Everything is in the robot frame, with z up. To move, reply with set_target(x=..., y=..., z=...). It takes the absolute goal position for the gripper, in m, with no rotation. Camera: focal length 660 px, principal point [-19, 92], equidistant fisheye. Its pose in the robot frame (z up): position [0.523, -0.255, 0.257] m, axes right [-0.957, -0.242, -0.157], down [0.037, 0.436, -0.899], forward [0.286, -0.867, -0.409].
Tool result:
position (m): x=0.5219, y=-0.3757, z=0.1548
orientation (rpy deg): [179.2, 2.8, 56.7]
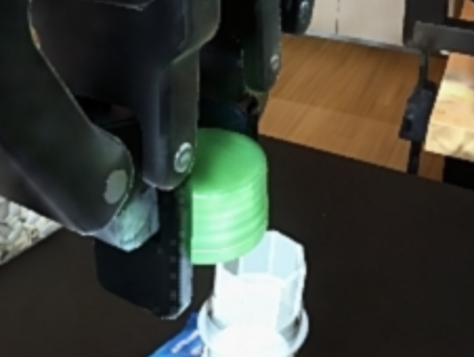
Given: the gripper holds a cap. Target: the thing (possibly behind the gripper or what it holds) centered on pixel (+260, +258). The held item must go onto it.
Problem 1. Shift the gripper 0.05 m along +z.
set_target(x=0.5219, y=-0.3757, z=0.2048)
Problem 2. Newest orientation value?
[179.2, 2.8, 56.7]
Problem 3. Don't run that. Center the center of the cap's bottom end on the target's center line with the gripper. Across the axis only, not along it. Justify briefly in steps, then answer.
Now at x=0.5219, y=-0.3757, z=0.1548
Move by x=-0.0116, y=0.0044, z=0.0000
x: 0.5219 - 0.0116 = 0.5103
y: -0.3757 + 0.0044 = -0.3713
z: 0.1548 + 0.0000 = 0.1548
Final answer: set_target(x=0.5103, y=-0.3713, z=0.1548)
